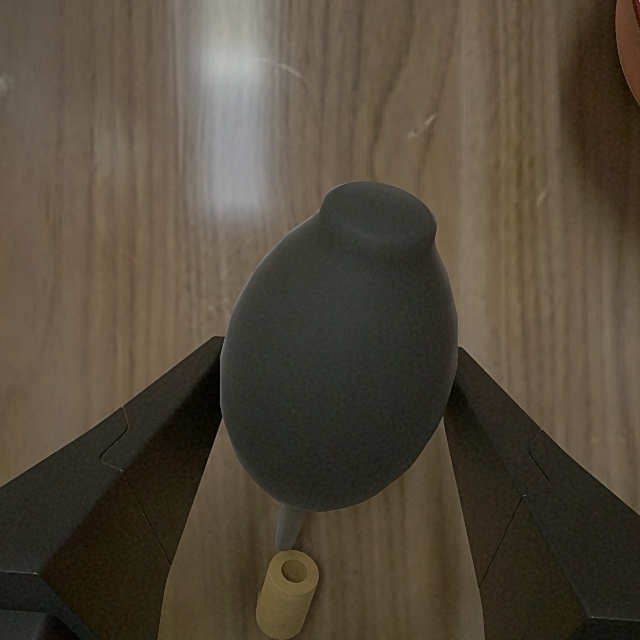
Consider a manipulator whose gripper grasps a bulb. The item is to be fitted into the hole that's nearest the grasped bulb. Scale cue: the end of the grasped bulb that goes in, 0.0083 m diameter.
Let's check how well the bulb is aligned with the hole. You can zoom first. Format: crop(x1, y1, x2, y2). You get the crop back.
crop(200, 460, 380, 640)
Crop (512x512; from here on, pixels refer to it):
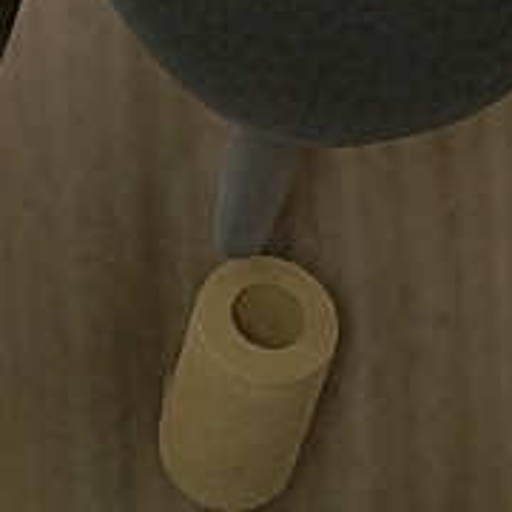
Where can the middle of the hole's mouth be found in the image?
[268, 315]
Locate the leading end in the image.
[239, 236]
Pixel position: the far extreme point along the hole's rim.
[277, 285]
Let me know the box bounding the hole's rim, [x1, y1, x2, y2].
[230, 283, 305, 349]
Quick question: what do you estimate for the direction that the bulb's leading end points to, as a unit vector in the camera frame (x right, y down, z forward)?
[-0.17, 0.73, 0.66]
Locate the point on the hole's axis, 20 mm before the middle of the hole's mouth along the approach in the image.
[304, 203]
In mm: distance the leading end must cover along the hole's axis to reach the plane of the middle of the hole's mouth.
12 mm
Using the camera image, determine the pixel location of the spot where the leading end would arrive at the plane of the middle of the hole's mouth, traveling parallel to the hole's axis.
[219, 301]
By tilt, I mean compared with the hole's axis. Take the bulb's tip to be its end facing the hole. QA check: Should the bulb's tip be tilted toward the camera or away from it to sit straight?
The tip should be tilted 16° toward the camera.
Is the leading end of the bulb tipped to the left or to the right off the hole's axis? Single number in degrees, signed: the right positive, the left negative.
0
